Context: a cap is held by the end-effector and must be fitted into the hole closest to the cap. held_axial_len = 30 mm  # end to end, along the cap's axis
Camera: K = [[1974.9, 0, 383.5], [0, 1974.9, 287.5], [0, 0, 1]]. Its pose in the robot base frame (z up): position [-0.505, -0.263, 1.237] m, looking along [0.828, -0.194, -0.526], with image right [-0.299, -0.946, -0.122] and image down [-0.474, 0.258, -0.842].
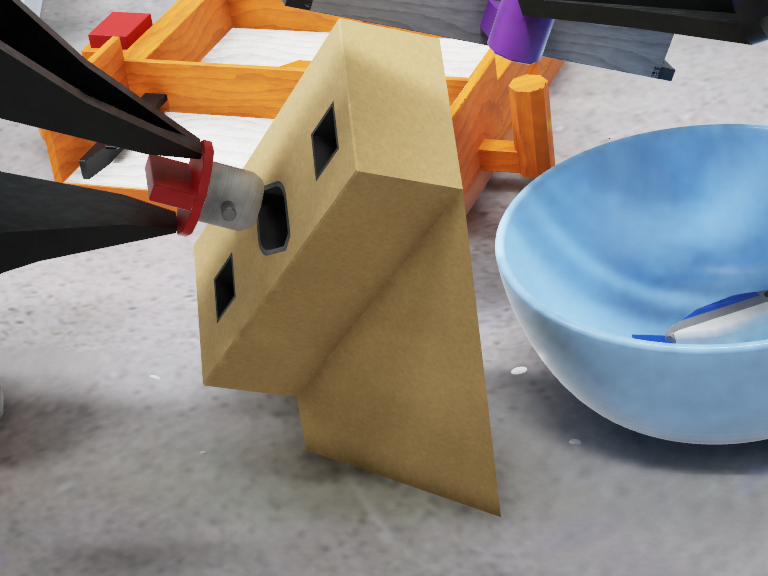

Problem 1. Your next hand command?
Tilt the cap's back end 5.2° toward the bottom of the picture and 8.2° nearer to the camera, pivoting on its leading end. Move the cap 3.2 mm toward the bottom of the picture and 3.5 mm further from the camera. Then push it straight in.

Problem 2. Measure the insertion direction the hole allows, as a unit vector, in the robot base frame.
[0.00, -0.90, -0.44]

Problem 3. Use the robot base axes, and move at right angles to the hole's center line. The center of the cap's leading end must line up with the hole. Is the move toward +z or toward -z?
-z

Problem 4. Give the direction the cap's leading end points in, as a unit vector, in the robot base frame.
[-0.17, -0.88, -0.45]
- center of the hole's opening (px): x=272, y=218
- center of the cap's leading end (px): x=256, y=204
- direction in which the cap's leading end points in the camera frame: [0.93, 0.23, 0.27]
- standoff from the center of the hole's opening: 6.5 mm
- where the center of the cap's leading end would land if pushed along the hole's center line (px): x=278, y=207
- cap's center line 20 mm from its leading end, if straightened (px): x=187, y=193
